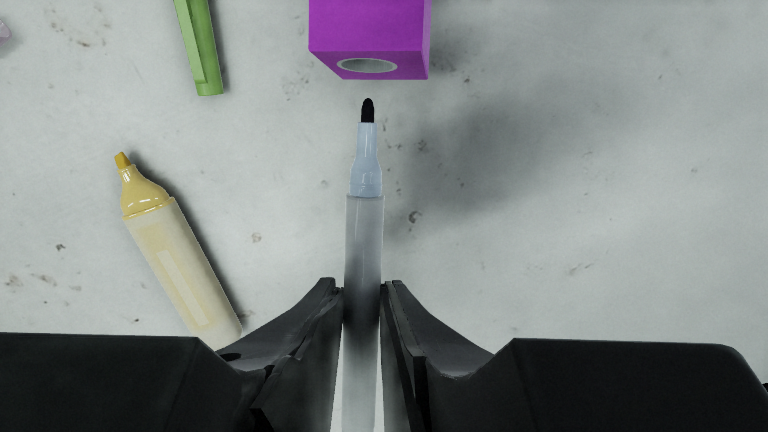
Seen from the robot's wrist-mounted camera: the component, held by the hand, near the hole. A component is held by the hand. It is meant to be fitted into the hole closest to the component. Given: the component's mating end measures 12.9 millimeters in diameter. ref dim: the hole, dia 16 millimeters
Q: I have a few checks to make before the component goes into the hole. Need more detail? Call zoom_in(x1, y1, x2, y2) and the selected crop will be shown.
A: zoom_in(270, 0, 510, 240)
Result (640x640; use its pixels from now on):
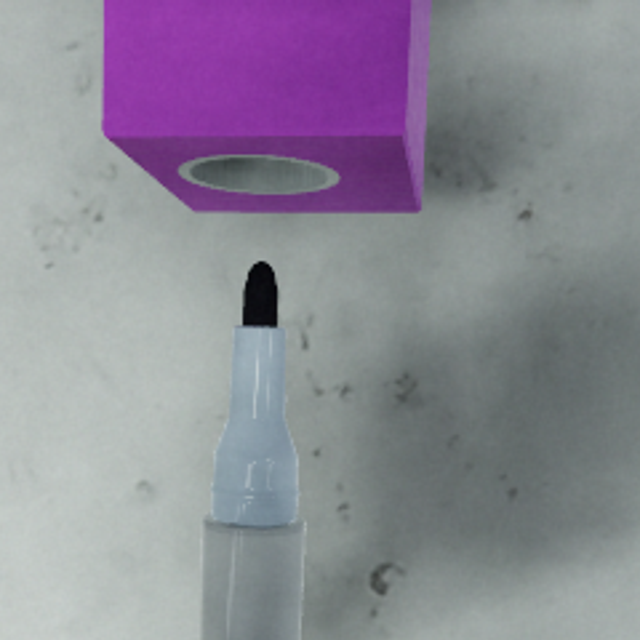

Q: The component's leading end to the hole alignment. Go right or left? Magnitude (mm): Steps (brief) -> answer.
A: Leading end at (261, 261), hole at (259, 175)
Gap along the axis ≈ 9.2 mm
Pushed straight in, it lands at (264, 180)
Its miss has a component of 5.2 px right
Scale that way ≈ 8.59 px/mm
Offset = 5.2 / 8.59 = 0.6 mm
=> left, 0.6 mm

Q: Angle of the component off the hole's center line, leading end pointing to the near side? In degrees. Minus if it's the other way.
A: 7

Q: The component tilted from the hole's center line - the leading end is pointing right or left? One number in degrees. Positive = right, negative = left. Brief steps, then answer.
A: Leading end at (261, 261)
30 mm back along its center line: (254, 510)
If it were straight, that would be at (254, 513)
The difference has a component of 0.8 px left
At about 8.08 px/mm, that's 0.8 / 8.08 = 0.1 mm
Its tail end leans asin(0.1 / 30) = 0° that way
=> 0

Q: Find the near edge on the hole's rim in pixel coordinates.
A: (259, 157)

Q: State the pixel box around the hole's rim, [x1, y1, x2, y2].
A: [189, 157, 328, 191]

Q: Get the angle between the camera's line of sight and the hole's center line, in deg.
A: 77°

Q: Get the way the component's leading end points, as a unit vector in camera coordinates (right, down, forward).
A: [0.04, -0.97, -0.24]

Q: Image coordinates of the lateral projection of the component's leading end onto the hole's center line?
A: (256, 258)
